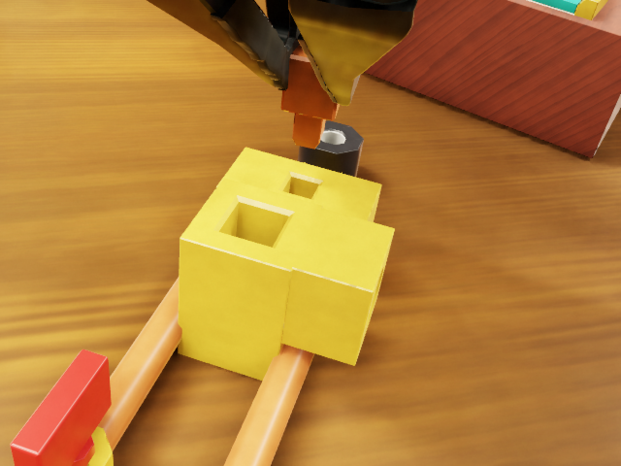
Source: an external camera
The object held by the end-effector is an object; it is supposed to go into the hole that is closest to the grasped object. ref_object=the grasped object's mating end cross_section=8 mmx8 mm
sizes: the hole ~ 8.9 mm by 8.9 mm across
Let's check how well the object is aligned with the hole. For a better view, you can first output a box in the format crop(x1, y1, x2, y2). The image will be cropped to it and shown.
crop(220, 30, 390, 200)
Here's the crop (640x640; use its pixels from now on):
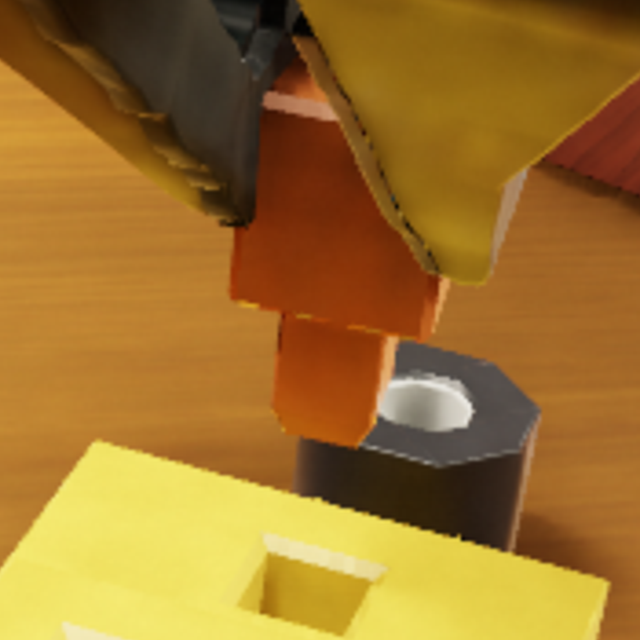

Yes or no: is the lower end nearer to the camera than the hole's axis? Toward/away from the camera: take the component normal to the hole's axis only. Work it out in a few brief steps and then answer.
Lower end at (327, 422), hole at (305, 584)
Gap along the axis ≈ 11.4 mm
Pushed straight in, it lands at (309, 545)
Its miss has a component of 39.8 px further from the camera
Scale that way ≈ 7.18 px/mm
Offset = 39.8 / 7.18 = 5.5 mm
So: No

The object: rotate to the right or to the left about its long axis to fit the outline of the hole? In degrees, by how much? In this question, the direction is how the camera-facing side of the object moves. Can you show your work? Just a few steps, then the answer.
Across its lower end, its midline runs from (284, 413) to (370, 432)
Matched to the hole, that would run from (285, 411) to (369, 434)
So it's rolled about 5° to the right
So: 5 degrees left

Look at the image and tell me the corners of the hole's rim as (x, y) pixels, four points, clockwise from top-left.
(265, 537), (381, 569), (347, 634), (227, 600)

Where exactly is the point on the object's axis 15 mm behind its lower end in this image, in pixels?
(350, 253)

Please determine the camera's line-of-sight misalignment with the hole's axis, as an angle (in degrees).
55

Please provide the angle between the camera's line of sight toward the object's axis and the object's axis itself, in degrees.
56

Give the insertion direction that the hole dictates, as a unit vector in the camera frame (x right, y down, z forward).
[-0.13, 0.77, 0.62]

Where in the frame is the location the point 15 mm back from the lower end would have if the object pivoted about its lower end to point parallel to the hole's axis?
(352, 248)
